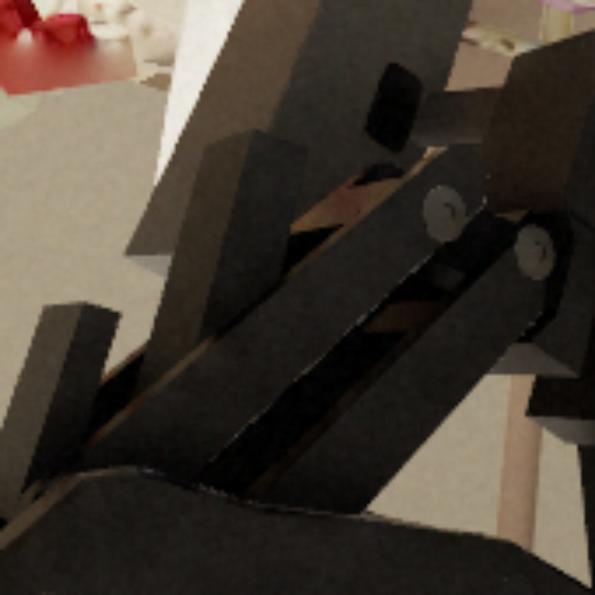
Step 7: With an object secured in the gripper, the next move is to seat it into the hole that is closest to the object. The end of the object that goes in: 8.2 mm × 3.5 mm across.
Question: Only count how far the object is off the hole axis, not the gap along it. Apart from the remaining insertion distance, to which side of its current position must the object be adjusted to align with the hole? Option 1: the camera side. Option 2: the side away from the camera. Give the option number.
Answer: 2
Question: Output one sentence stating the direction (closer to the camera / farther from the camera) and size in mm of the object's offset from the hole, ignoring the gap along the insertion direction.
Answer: The object is 1 mm closer to the camera.
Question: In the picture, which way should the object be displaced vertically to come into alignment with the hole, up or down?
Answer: Up
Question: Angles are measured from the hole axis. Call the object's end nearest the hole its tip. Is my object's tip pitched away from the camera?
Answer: Yes.
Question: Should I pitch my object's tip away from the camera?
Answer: No.
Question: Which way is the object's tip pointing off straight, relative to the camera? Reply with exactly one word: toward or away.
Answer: away
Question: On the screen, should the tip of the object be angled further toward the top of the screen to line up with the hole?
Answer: No
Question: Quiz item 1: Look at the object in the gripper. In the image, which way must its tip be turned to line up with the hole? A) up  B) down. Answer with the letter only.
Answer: B
